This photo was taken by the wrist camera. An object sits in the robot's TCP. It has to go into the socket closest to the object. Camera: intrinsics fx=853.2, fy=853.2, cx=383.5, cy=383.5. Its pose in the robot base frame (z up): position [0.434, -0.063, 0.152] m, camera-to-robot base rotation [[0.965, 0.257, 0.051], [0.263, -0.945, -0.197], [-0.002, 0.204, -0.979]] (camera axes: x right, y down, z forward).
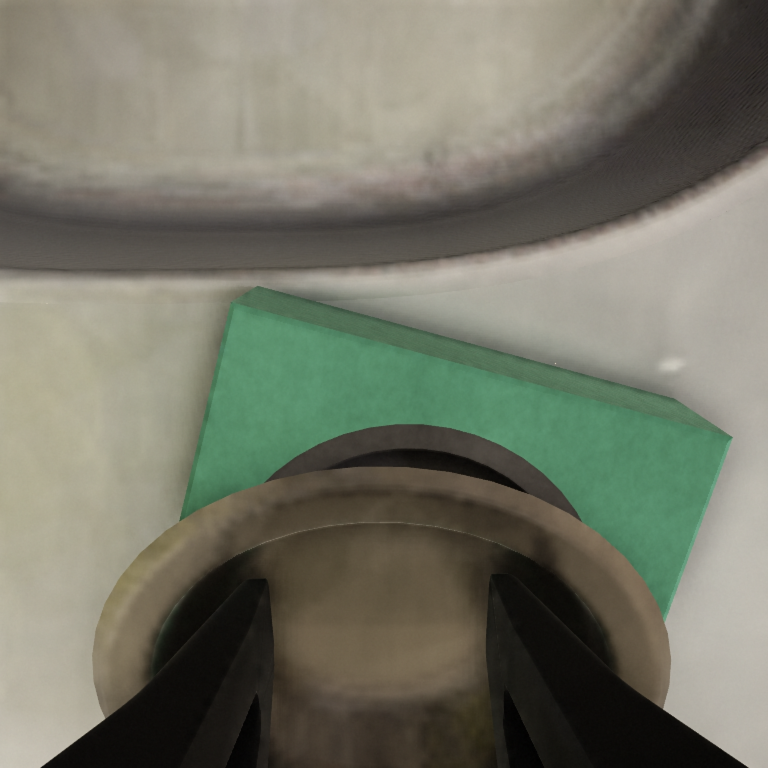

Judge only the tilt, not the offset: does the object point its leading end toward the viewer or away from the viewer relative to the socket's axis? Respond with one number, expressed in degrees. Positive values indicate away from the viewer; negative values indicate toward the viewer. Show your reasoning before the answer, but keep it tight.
If it were straight, the object would be seen about 26° from end-on
It's seen about 45° from end-on
Its rear end leans 45 - 26 = 19° away from the viewer, so its leading end points toward the viewer
Answer: -19
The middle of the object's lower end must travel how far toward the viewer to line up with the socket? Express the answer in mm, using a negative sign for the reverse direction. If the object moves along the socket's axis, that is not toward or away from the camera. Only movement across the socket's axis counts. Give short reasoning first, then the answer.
Leading end at [382, 595], socket at [407, 614]
Gap along the axis ≈ 15.2 mm
Pushed straight in, it lands at [382, 551]
Its miss has a component of 62.9 px toward the viewer
Scale that way ≈ 5.91 px/mm
Offset = 62.9 / 5.91 = 10.6 mm
Answer: -10.6
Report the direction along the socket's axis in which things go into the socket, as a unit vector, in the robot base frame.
[0.00, 0.00, -1.00]
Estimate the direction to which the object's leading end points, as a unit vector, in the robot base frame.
[-0.09, 0.32, -0.94]
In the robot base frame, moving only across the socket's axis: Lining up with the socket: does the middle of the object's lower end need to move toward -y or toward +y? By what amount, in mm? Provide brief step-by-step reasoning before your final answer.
Move to the right ≈ 3.7 mm, along [0.96, 0.29, 0.00]
Move away from the viewer ≈ 10.6 mm, along [0.29, -0.96, 0.00]
y: 3.7 × 0.29 + 10.6 × -0.96 = -9.1 mm
Answer: 9.1 mm -y
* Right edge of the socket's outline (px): [580, 610]
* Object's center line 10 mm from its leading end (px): [381, 652]
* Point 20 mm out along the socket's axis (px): [411, 683]
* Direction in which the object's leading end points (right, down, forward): [0.00, -0.52, 0.86]
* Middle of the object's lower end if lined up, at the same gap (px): [410, 664]
